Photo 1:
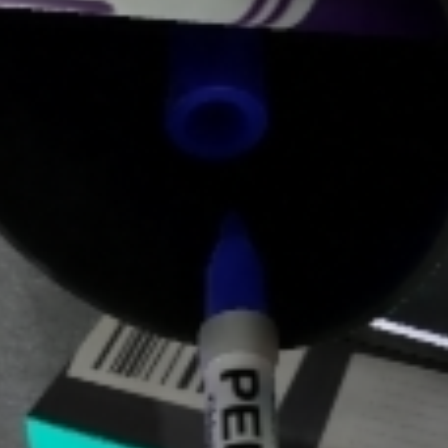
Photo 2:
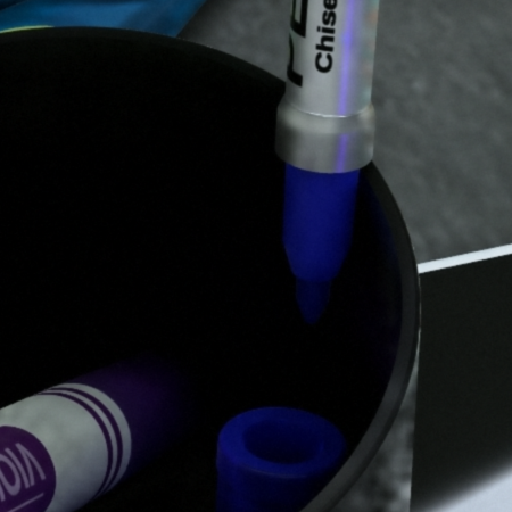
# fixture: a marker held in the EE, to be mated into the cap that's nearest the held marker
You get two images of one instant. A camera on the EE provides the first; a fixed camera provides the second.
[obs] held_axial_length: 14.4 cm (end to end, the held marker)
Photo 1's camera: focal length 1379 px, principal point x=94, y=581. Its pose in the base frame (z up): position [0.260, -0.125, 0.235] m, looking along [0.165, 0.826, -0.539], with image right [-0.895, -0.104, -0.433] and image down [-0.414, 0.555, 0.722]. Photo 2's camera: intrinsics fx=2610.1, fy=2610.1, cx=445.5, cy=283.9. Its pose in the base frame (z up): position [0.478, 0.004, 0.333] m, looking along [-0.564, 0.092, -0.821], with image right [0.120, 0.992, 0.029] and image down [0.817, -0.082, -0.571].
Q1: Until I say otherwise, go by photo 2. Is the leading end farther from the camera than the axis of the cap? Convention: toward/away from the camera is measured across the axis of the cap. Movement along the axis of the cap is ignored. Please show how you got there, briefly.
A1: Photo 2: leading end at x=310, y=320, cap at x=283, y=440
Photo 1: leading end at x=232, y=213, cap at x=216, y=124
Let g be the gap along the axis, d the offset away from photo 2's camera, and s the offset to the right in photo 2
s ≈ 2.0 mm
In photo 2 it looks 14.8 mm out along the axis: 0.84 g + 0.55 d = 14.8
In photo 1 it looks 2.2 mm across the axis (right is positive): 0.95 d - 0.31 s = 2.2
Solving: g = 15.7 mm, d = 3.0 mm
=> Yes
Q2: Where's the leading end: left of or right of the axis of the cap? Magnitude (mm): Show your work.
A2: Leading end at x=310, y=320, cap at x=283, y=440
Gap along the axis ≈ 15.7 mm
Pushed straight in, it lands at x=300, y=429
Its miss has a component of 16.3 px right
Scale that way ≈ 8.07 px/mm
Offset = 16.3 / 8.07 = 2.0 mm
=> Right, 2.0 mm
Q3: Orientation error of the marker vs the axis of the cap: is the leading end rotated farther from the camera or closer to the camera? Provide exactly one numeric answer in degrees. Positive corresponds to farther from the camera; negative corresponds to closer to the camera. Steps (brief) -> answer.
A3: Leading end at x=310, y=320
30 mm back along its center line: x=328, y=96
If it were straight, that would be at x=331, y=98
The difference has a component of 1.8 px farther from the camera
At about 3.71 px/mm, that's 1.8 / 3.71 = 0.5 mm
Its tail end leans asin(0.5 / 30) = 1° that way, so its leading end points closer to the camera
=> -1
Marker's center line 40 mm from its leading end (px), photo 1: x=242, y=432
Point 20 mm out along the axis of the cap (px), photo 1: x=217, y=223
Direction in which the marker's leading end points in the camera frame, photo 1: [0.01, -0.89, 0.45]
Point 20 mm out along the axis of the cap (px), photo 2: x=295, y=301
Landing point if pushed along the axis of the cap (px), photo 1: x=230, y=137
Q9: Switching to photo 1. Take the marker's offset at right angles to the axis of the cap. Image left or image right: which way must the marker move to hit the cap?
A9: Image left
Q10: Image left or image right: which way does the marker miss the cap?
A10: Image right
